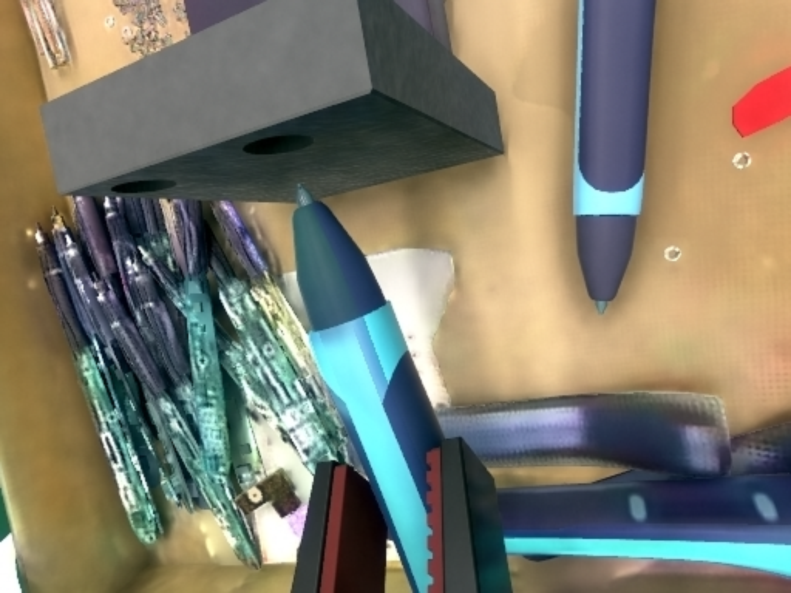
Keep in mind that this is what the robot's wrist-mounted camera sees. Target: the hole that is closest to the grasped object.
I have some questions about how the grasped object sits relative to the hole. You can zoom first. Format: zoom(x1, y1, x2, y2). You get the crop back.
zoom(120, 110, 420, 410)
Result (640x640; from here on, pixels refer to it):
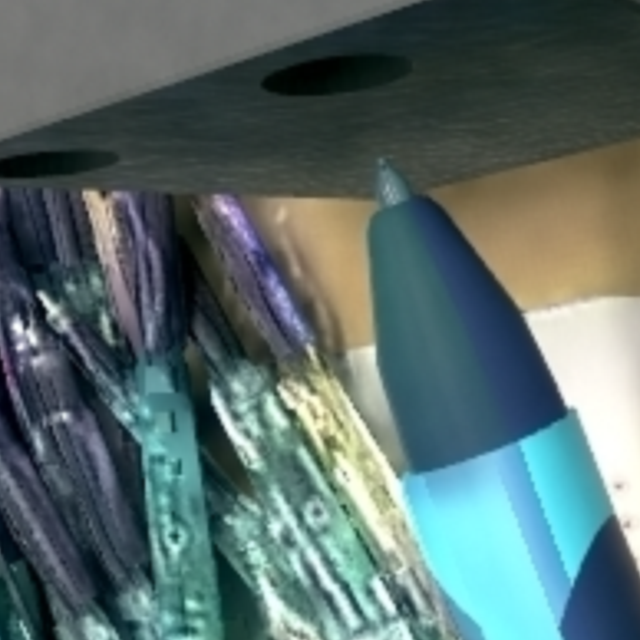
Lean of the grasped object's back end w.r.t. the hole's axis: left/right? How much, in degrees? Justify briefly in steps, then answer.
Leading end at [381, 159]
50 mm back along its center line: [543, 603]
If it were straight, that would be at [467, 627]
The difference has a component of 79.3 px right
At about 9.36 px/mm, that's 79.3 / 9.36 = 8.5 mm
Its back end leans asin(8.5 / 50) = 10° that way, so its leading end points left
Final answer: Right, 10°
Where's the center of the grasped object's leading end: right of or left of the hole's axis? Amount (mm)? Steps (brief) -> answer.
Leading end at [381, 159], hole at [339, 76]
Gap along the axis ≈ 7.3 mm
Pushed straight in, it lands at [368, 88]
Its miss has a component of 26.3 px right
Scale that way ≈ 10.18 px/mm
Offset = 26.3 / 10.18 = 2.6 mm
Final answer: Right, 2.6 mm
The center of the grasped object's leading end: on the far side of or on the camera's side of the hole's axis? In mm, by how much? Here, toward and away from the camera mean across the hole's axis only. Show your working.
Leading end at [381, 159], hole at [339, 76]
Gap along the axis ≈ 7.3 mm
Pushed straight in, it lands at [368, 88]
Its miss has a component of 16.0 px away from the camera
Scale that way ≈ 2.38 px/mm
Offset = 16.0 / 2.38 = 6.7 mm
Final answer: Far side, 6.7 mm
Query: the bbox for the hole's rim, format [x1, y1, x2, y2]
[261, 54, 414, 96]
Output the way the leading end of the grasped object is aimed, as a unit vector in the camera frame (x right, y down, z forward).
[-0.33, -0.94, -0.11]
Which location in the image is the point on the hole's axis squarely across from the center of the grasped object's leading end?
[353, 151]
